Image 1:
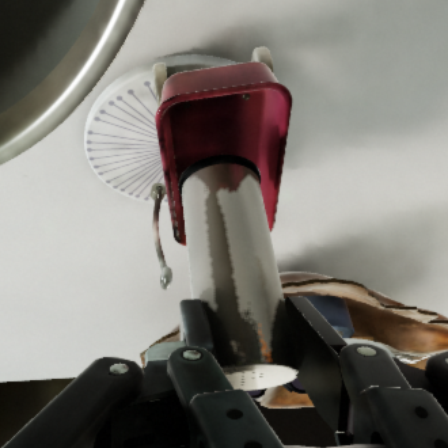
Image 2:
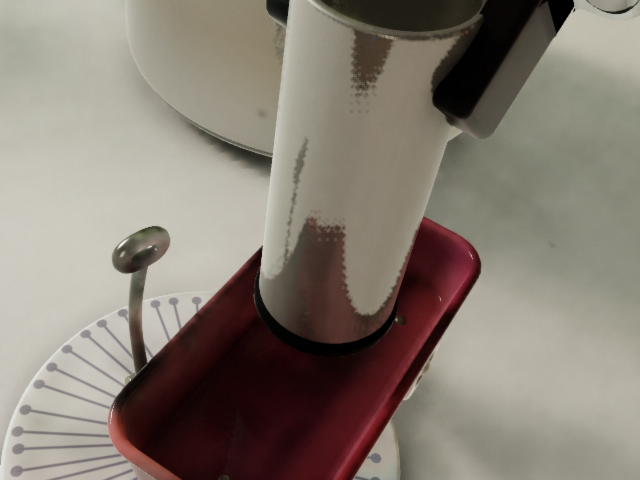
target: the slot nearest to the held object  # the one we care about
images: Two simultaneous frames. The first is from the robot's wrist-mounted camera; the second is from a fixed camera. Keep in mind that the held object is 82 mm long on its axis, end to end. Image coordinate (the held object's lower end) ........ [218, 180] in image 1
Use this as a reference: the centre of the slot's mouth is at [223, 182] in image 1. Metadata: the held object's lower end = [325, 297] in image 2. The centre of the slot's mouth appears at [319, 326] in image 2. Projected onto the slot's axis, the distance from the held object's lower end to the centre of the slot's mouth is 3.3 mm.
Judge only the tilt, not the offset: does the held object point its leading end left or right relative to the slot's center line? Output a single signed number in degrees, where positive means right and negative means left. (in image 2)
1.0
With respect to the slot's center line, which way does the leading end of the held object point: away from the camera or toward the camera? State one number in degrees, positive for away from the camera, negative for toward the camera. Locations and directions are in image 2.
1.1
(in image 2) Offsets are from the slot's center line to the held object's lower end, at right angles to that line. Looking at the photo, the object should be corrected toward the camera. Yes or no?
Yes
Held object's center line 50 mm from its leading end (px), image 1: [235, 288]
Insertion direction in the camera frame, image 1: [-0.03, -0.81, 0.58]
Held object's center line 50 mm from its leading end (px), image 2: [360, 135]
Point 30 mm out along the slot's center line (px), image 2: [340, 239]
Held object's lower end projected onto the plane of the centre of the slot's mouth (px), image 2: [323, 306]
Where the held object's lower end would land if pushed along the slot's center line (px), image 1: [217, 174]
